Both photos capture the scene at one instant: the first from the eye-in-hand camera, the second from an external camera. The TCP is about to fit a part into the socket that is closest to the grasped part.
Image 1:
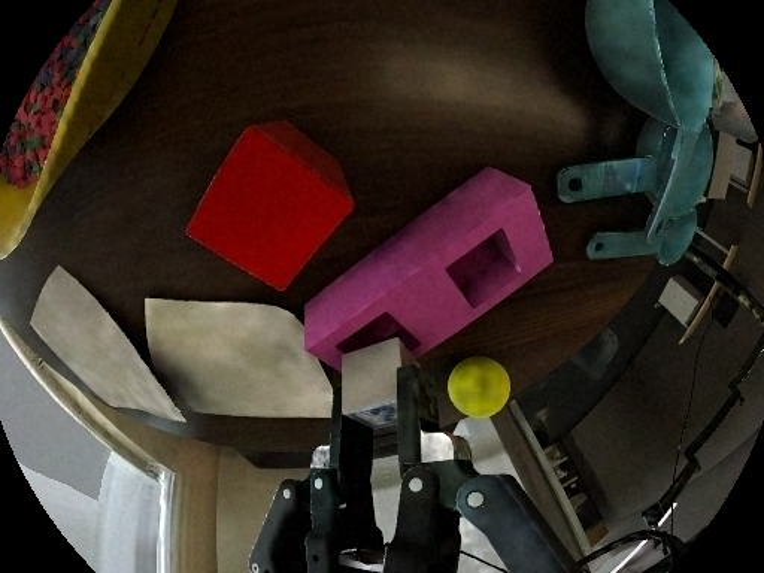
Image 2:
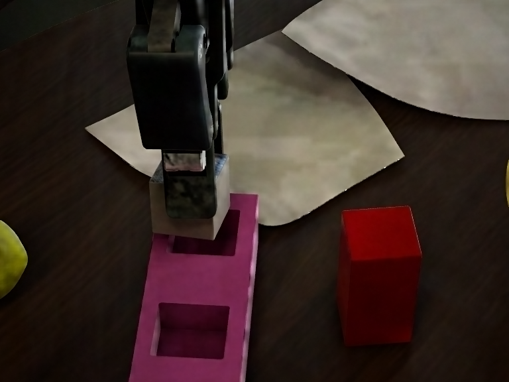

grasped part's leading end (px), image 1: [382, 359]
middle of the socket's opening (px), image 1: [380, 345]
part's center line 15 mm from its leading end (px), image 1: [385, 388]
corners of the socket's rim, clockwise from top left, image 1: [334, 346], [386, 310], [422, 344], [375, 373]
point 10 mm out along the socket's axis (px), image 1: [384, 362]
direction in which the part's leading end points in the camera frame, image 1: [-0.09, -0.69, 0.72]
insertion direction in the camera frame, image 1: [-0.20, -0.57, 0.79]
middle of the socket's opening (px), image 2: [203, 231]
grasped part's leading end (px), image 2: [191, 219]
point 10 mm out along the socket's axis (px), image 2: [203, 215]
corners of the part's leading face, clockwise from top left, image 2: [170, 199], [230, 206], [214, 241], [152, 233]
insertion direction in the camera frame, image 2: [0.00, 0.71, 0.70]
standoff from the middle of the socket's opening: 3 mm
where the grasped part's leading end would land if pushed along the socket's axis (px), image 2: [192, 224]
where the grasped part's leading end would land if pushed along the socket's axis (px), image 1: [381, 354]
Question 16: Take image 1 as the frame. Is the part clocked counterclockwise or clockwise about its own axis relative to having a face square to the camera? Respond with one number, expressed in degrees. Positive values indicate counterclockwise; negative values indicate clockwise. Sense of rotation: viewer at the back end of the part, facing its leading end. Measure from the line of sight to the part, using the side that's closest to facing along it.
22
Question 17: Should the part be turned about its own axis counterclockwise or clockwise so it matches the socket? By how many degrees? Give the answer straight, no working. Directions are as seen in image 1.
10° counterclockwise
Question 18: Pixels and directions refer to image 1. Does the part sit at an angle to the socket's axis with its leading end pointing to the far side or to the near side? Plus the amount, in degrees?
7° to the near side
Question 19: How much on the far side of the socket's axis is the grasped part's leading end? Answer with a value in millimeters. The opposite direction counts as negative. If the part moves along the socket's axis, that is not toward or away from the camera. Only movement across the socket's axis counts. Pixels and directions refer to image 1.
7
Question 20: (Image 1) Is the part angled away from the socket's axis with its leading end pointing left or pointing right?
right
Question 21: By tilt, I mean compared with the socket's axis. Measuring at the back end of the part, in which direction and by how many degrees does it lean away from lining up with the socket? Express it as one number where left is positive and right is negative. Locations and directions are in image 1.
+7°
